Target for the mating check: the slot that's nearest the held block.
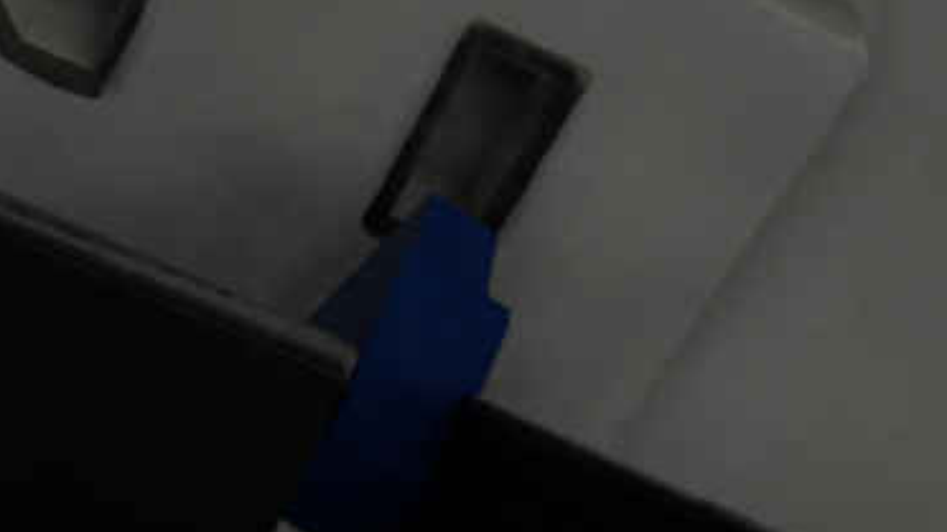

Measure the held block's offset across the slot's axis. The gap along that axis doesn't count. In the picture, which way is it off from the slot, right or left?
left
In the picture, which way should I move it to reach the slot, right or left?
right
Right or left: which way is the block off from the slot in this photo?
It's off to the left.
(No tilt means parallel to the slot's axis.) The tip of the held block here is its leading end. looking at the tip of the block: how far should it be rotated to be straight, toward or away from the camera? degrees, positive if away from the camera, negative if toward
+4°
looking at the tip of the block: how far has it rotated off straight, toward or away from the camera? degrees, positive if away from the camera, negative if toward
-4°
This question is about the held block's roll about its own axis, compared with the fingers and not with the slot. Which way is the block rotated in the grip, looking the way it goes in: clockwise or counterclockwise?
clockwise
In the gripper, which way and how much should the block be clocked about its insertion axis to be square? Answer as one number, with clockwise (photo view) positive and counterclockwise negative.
-13°
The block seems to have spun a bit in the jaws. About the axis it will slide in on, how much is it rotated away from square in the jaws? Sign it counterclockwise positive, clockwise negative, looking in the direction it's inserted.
-13°
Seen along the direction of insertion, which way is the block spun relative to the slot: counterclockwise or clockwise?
It's spun clockwise.
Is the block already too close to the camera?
No
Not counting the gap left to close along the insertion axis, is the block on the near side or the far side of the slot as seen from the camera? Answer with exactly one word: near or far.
far
